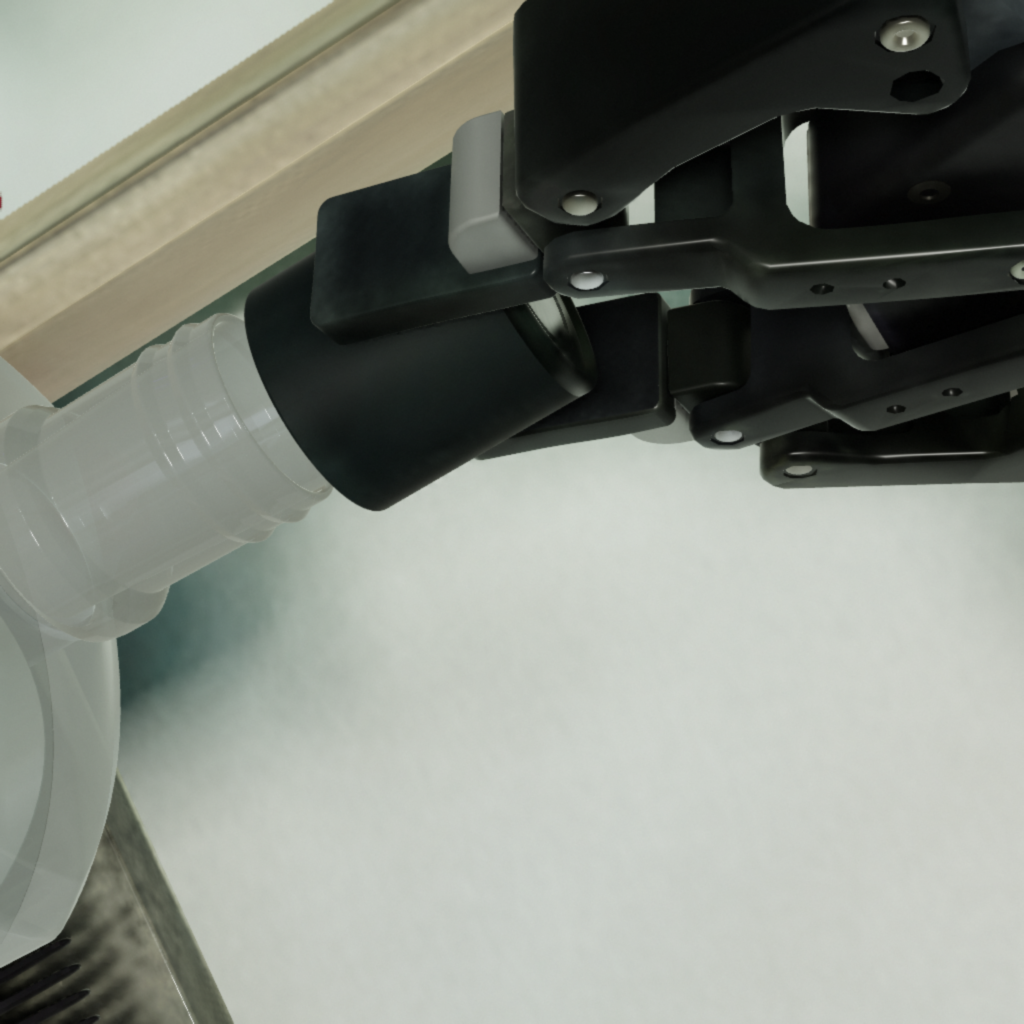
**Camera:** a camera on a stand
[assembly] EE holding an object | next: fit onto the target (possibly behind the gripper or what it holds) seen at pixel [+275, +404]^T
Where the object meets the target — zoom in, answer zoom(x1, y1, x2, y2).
zoom(70, 180, 510, 620)
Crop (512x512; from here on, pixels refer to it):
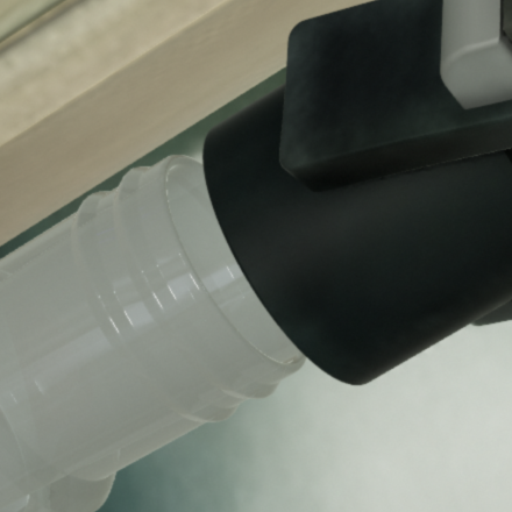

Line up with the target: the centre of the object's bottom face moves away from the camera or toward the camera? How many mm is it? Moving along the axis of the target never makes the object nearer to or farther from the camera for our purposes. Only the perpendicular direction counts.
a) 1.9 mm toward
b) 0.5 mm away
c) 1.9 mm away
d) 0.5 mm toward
a

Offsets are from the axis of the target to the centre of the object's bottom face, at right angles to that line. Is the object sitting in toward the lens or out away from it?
out
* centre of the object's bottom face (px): [290, 256]
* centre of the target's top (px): [238, 261]
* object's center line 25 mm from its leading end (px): [442, 167]
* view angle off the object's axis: 71°
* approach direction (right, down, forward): [-0.85, 0.47, 0.25]
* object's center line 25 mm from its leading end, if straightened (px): [442, 167]
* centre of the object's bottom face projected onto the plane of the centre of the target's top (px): [253, 278]
